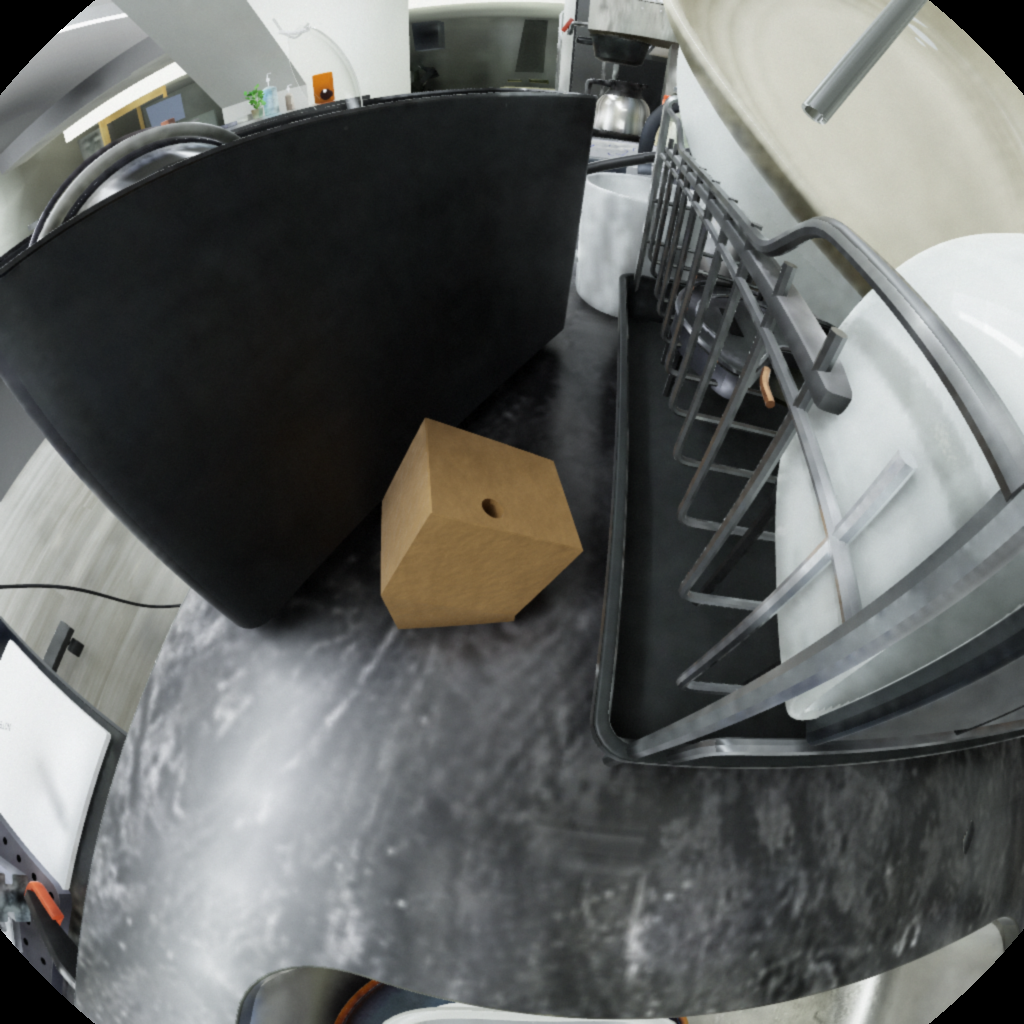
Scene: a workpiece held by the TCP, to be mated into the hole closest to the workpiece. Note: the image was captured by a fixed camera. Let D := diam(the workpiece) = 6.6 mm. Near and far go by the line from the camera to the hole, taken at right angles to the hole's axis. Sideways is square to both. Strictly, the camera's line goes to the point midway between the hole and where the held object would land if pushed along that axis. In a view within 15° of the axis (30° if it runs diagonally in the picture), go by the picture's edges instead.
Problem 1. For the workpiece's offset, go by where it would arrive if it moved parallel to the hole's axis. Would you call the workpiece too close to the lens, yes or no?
No
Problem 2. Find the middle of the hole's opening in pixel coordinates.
(493, 508)
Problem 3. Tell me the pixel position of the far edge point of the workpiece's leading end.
(810, 118)
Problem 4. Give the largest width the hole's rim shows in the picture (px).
25 px
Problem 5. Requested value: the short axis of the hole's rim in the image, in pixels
15 px
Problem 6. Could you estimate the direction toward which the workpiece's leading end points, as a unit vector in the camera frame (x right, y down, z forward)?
[-0.53, 0.64, 0.56]
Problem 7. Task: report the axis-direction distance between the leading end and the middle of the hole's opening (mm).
134 mm
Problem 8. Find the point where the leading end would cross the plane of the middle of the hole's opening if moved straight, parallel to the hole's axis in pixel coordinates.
(500, 509)
